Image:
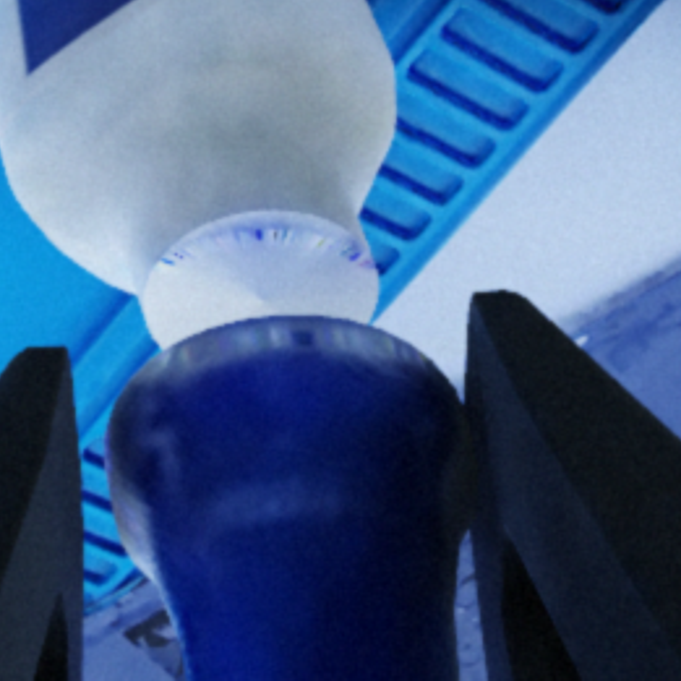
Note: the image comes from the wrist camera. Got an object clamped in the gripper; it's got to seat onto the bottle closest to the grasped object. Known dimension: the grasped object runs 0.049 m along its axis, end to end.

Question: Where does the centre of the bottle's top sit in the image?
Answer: [260, 301]

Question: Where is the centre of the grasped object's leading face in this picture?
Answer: [283, 436]

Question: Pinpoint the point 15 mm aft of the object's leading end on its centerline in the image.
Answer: [313, 630]

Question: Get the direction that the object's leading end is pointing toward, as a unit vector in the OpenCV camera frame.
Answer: [-0.06, -0.55, 0.83]

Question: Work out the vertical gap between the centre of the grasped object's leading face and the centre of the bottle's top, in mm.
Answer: 21 mm

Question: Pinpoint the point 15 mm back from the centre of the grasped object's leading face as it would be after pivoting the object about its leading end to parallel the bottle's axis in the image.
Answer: [320, 624]

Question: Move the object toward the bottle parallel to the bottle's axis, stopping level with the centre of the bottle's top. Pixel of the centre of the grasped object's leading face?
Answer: [243, 229]

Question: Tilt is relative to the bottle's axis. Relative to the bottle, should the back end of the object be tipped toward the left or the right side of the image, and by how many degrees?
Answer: Toward the right side, 2 degrees

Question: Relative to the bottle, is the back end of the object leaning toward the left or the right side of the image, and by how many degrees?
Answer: Toward the left side, 2 degrees

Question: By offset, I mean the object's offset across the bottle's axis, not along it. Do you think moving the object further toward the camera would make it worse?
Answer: Yes

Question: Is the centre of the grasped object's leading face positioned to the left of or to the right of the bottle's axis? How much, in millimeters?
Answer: 0 mm

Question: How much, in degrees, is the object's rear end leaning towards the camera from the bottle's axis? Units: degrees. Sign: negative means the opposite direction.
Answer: -1
